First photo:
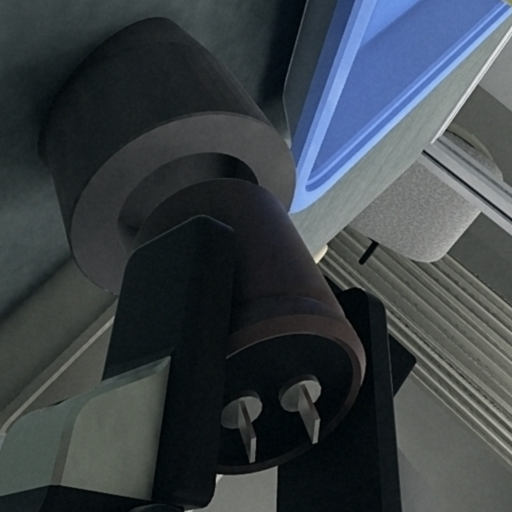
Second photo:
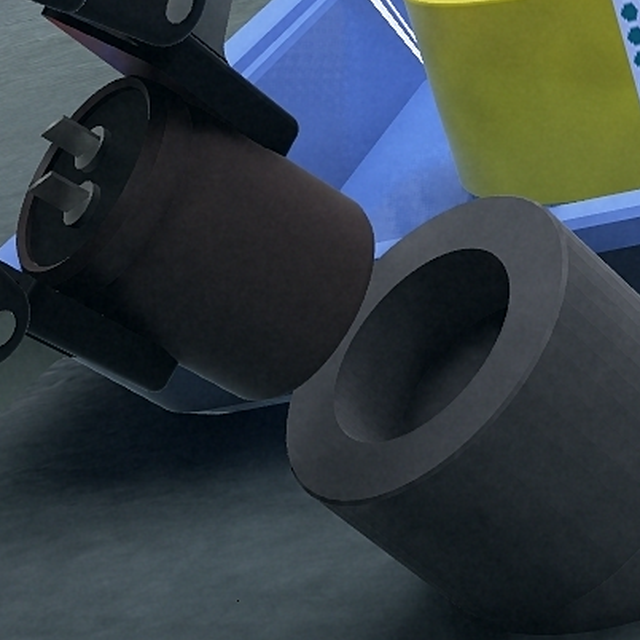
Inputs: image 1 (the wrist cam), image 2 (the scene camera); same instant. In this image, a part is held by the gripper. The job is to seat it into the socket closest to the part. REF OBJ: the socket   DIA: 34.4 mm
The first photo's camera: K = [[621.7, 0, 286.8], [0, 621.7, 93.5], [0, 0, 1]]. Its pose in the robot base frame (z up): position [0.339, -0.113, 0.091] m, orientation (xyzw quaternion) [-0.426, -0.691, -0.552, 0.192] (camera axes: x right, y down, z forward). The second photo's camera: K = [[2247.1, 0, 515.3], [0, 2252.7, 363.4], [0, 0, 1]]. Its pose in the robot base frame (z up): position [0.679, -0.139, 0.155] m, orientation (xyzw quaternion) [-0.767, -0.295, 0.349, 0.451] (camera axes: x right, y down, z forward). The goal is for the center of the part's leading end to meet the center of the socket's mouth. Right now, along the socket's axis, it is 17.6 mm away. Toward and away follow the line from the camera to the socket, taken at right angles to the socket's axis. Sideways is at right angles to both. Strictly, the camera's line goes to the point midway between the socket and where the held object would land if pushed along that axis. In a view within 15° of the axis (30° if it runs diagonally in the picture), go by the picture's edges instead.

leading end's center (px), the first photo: (211,243)
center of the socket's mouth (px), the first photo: (191,213)
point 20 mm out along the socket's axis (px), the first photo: (221,275)
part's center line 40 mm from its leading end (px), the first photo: (274,411)
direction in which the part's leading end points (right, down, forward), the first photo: [-0.34, -0.43, 0.84]
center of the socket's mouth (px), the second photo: (419,343)
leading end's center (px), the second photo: (301,301)
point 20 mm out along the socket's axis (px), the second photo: (328,266)
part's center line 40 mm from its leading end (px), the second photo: (76,170)
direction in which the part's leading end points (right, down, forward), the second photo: [0.71, 0.43, 0.56]
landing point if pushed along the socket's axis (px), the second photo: (382,368)
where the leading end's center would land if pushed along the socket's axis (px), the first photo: (185,191)
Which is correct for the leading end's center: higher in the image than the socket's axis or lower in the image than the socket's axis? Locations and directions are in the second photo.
lower
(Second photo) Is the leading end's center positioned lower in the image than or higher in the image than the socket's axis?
lower
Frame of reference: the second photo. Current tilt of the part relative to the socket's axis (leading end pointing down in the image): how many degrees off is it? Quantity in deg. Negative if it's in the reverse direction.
-8
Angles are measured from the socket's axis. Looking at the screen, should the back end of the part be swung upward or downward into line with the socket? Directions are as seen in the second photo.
upward
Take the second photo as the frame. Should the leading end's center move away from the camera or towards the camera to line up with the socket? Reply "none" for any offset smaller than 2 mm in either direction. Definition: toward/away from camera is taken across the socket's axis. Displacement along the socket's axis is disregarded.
towards
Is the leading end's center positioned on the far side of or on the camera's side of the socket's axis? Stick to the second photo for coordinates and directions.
far side
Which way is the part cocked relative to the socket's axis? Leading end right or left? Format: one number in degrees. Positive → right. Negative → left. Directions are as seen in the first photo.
+4
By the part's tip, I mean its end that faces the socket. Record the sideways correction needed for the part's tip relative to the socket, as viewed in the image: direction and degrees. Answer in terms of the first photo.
Left, 4°
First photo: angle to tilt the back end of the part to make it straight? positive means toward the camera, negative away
-7°
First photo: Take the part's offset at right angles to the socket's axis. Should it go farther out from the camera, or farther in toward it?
Farther out from the camera, 7 mm.
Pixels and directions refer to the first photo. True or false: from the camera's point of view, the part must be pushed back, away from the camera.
True
